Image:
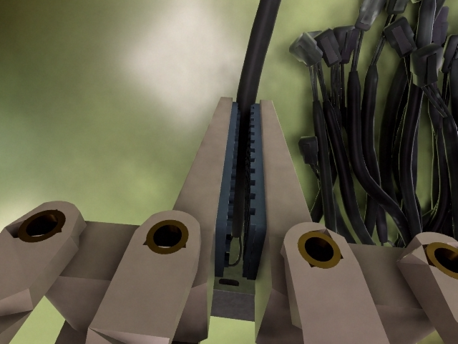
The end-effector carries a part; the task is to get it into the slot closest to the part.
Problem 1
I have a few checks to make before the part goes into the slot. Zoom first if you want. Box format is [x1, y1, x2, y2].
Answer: [180, 200, 280, 300]
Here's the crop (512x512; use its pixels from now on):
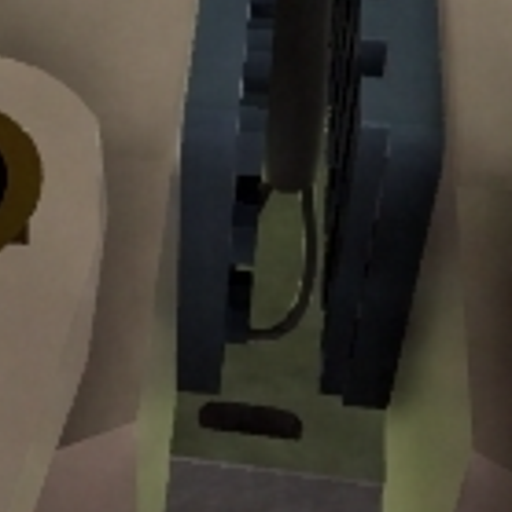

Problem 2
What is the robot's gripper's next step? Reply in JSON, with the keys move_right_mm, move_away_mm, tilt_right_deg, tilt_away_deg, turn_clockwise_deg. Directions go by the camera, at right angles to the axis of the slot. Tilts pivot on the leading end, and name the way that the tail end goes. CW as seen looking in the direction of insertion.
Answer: {"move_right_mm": 0.8, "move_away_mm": 0.1, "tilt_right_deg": 0, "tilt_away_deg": 3, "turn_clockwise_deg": 0}

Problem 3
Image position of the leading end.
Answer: (255, 339)

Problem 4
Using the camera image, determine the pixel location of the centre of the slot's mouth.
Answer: (250, 419)

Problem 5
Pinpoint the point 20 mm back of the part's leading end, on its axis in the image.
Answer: (277, 204)

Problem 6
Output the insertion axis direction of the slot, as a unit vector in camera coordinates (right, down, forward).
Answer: [-0.11, 0.87, 0.48]

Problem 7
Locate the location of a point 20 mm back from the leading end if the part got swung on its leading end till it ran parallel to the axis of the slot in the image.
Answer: (279, 196)

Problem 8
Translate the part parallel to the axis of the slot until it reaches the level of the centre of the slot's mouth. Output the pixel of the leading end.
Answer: (242, 418)
